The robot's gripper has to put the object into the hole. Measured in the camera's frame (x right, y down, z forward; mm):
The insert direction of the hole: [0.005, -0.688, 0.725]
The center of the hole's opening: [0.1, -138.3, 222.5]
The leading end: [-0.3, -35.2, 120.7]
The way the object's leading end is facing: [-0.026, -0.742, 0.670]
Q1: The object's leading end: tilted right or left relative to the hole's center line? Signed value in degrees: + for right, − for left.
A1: -2

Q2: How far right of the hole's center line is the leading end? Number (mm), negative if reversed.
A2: 0.4

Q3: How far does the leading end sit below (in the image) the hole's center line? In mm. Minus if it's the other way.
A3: 4.8

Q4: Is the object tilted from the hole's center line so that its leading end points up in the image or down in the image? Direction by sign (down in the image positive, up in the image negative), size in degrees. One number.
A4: -4
